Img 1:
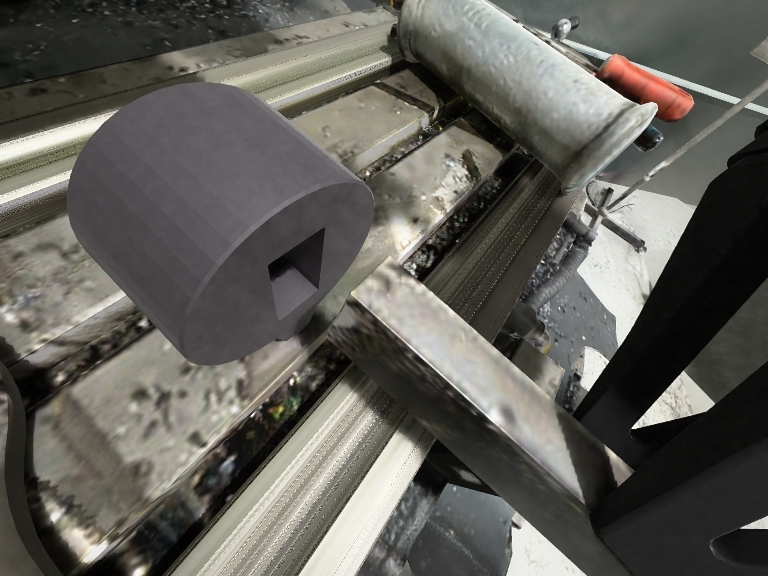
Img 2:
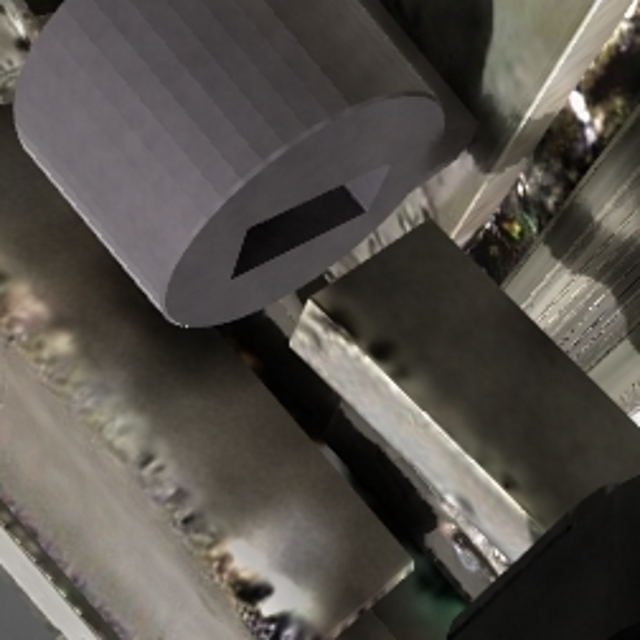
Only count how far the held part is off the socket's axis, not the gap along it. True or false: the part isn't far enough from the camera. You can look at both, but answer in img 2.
True

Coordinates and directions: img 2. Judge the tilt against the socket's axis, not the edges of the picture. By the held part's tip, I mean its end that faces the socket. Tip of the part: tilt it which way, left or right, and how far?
6° to the right

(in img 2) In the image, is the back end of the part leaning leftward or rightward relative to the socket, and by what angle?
Rightward, 6°
